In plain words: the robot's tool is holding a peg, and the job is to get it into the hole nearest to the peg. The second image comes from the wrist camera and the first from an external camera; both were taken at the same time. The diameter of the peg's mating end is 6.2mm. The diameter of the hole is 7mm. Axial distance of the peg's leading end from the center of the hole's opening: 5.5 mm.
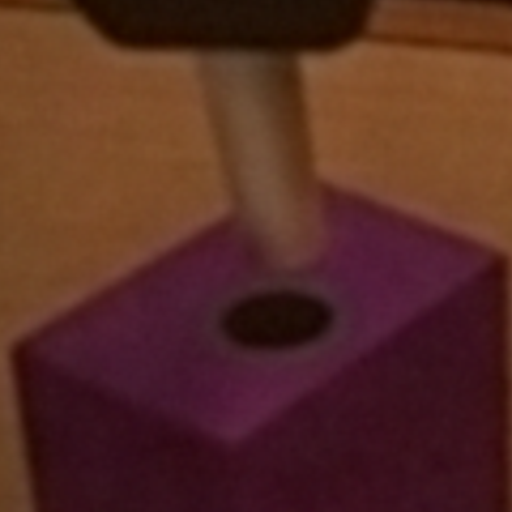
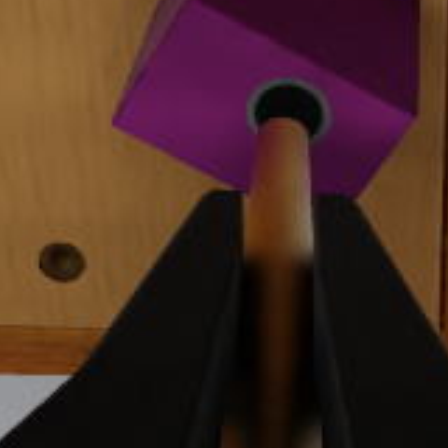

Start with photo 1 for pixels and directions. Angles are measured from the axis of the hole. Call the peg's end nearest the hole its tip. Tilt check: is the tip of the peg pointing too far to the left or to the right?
right
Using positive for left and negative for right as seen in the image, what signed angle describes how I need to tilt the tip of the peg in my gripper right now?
5.5°
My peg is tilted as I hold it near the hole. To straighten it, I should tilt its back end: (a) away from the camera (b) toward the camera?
a
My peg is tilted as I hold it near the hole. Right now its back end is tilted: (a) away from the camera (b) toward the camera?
b
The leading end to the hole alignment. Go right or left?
Left
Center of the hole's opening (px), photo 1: (277,320)
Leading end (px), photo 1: (284,244)
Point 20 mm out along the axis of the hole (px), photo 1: (254,29)
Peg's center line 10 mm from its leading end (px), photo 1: (256,104)
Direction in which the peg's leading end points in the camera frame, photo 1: [0.03, 0.80, 0.60]
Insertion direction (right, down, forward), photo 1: [-0.05, 0.84, 0.54]
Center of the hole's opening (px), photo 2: (288,114)
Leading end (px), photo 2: (282,138)
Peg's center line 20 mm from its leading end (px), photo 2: (276,286)
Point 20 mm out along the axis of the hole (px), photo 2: (267,237)
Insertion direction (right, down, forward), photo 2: [0.09, -0.42, 0.90]
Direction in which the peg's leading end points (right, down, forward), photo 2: [0.02, -0.49, 0.87]
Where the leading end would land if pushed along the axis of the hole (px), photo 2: (287,107)
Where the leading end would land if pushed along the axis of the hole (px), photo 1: (289,319)
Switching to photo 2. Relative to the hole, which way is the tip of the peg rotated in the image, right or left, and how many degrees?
Left, 4.9 degrees
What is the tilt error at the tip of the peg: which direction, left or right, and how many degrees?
Left, 4.9°
